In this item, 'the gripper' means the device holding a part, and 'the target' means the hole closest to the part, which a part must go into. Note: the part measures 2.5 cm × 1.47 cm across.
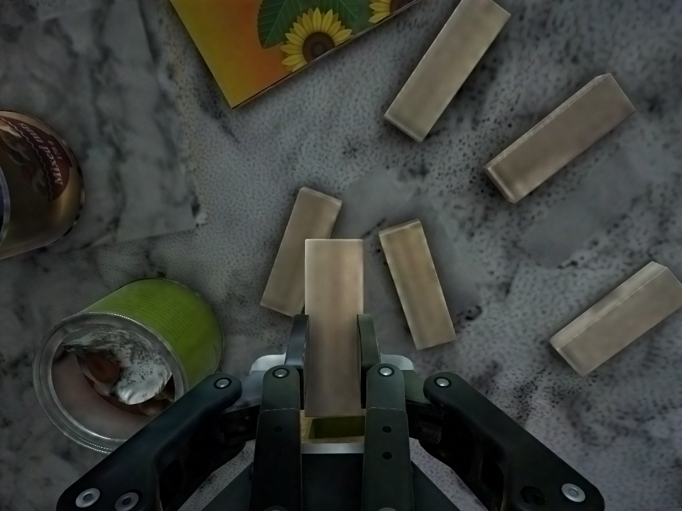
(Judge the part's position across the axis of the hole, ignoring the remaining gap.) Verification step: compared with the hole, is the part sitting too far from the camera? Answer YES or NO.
NO
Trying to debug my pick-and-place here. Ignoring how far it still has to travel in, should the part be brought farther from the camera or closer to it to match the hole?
Farther
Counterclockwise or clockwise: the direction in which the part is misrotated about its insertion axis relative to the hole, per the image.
counterclockwise
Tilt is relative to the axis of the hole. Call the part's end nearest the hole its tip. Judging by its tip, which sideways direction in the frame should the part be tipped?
Right
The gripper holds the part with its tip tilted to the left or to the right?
The tip is tilted to the left.
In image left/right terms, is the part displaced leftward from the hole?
Yes
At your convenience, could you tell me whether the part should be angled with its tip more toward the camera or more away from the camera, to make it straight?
Away
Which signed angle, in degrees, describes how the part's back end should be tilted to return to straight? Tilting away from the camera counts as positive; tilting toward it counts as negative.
-14°
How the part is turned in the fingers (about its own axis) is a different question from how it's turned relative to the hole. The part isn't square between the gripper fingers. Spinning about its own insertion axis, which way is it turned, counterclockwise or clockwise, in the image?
counterclockwise
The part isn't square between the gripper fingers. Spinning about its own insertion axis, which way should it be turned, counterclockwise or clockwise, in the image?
clockwise
